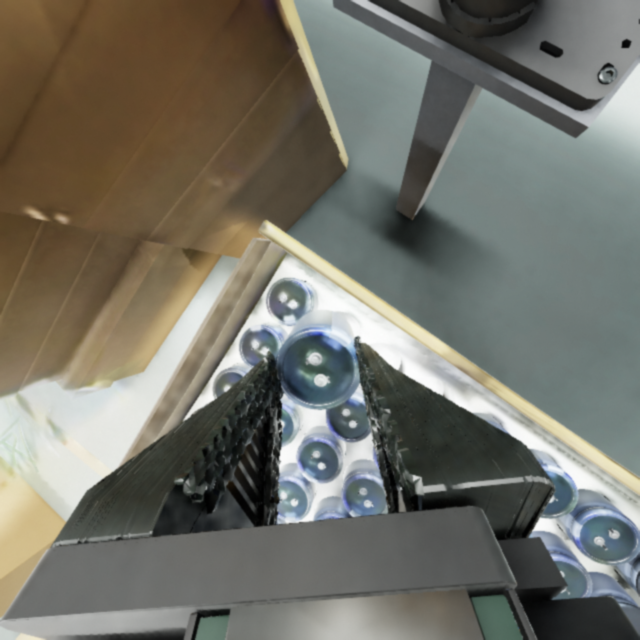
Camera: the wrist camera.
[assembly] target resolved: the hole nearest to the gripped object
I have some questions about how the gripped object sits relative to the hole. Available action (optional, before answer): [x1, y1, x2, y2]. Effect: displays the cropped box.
[250, 280, 380, 410]
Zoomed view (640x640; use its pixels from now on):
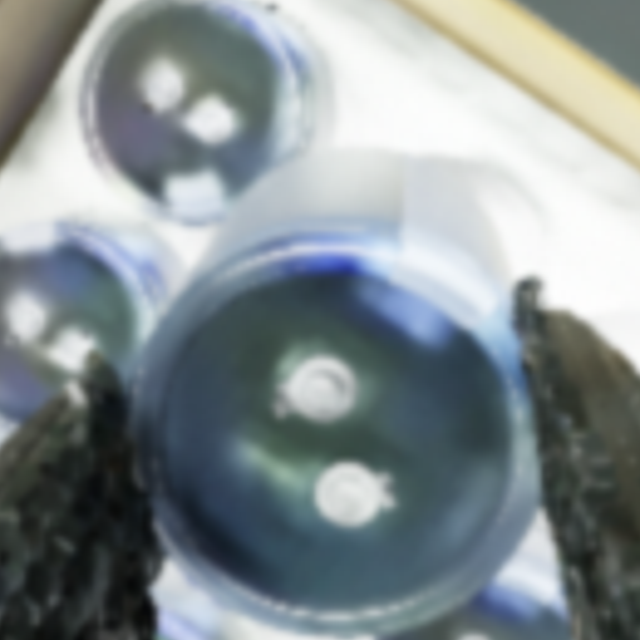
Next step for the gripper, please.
Tilt the gripped object's rear end 8 deg left and 8 deg up in the image, pivoting on its leading end. Shift the gripped object 1.4 mm right and 3.3 mm down in the image. Then slide it straight in.
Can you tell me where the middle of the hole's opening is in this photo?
(432, 269)
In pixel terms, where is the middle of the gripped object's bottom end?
(359, 294)
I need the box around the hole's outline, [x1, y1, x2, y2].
[318, 154, 549, 384]
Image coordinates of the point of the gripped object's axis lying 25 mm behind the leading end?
(349, 357)
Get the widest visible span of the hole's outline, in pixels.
233
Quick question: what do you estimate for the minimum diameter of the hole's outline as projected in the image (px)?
226
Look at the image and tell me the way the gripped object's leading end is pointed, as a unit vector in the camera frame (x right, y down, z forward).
[0.05, -0.19, 0.98]
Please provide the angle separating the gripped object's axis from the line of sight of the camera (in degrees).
16
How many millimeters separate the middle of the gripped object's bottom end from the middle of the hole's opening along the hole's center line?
Unclear when looking along the axis: roughly 55 to 79 mm. A look from the side would settle it.
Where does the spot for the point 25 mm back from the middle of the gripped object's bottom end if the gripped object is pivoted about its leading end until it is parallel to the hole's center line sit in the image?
(317, 323)
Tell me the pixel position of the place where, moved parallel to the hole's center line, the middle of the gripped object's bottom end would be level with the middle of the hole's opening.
(423, 250)
